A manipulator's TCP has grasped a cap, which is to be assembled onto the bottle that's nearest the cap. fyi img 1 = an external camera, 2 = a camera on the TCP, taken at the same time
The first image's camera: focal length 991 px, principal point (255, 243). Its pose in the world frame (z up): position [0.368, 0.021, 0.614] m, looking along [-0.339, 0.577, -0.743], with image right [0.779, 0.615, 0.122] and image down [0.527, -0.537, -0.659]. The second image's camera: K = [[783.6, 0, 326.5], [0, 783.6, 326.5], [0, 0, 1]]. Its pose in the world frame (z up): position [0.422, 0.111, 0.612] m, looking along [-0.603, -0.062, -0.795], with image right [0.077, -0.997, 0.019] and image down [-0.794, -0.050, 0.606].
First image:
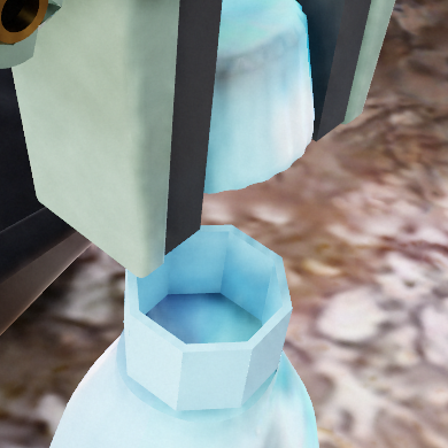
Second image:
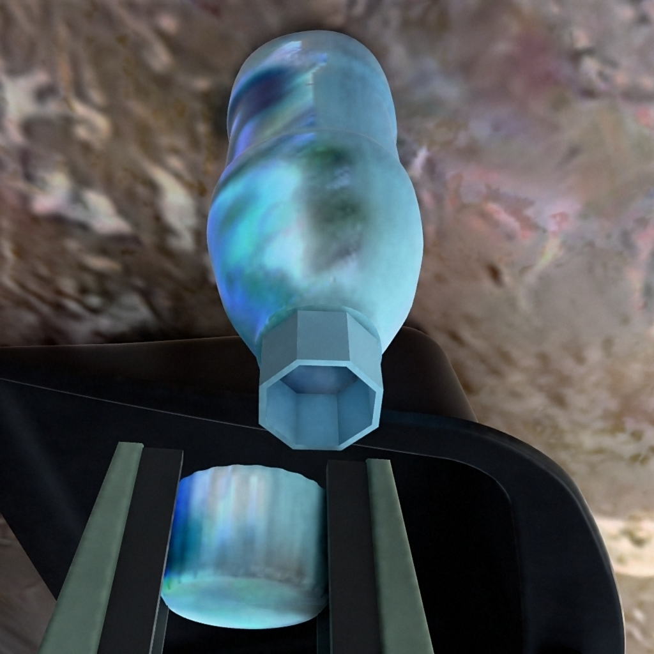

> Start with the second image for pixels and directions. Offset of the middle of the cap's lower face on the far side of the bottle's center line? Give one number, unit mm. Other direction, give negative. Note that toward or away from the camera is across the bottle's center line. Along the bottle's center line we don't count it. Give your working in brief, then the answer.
The second image: leading end at (251, 502), bottle at (319, 407)
The first image: leading end at (211, 134), bottle at (209, 284)
Let g be the gap along the axis, d the offset away from the second image's camera, and s the offset to the right in the second image
s ≈ -13.0 mm
In the second image it looks 18.3 mm out along the axis: 0.68 g + 0.73 d + 0.04 s = 18.3
In the first image it looks -2.8 mm across the axis (right is positive): -0.84 d - 0.54 s = -2.8
Solving: g = 15.1 mm, d = 11.7 mm
=> 11.7

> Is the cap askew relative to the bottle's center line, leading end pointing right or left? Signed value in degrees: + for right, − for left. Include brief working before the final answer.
Leading end at (251, 502)
10 mm back along its center line: (247, 552)
If it were straight, that would be at (248, 544)
The difference has a component of 0.9 px left
At about 5.38 px/mm, that's 0.9 / 5.38 = 0.2 mm
Its back end leans asin(0.2 / 10) = 1° that way, so its leading end points right
=> 1

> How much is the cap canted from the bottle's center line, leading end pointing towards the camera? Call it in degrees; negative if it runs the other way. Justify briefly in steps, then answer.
If it were straight, the cap would be seen about 50° from end-on
It's seen about 65° from end-on
Its back end leans 65 - 50 = 15° away from the camera, so its leading end points towards the camera
=> 15

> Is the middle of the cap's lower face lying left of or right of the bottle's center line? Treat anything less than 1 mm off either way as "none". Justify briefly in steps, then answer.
Leading end at (251, 502), bottle at (319, 407)
Gap along the axis ≈ 15.3 mm
Pushed straight on, it lands at (255, 445)
Its miss has a component of 63.0 px left
Scale that way ≈ 4.84 px/mm
Offset = 63.0 / 4.84 = 13.0 mm
=> left
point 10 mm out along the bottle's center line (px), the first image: (214, 241)
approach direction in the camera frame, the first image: [-0.12, 0.66, 0.74]
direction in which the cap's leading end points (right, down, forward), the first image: [0.07, 0.78, 0.63]
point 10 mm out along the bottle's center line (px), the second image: (320, 442)
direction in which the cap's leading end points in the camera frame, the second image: [0.01, -0.79, 0.62]
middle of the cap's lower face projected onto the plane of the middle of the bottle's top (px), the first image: (203, 202)
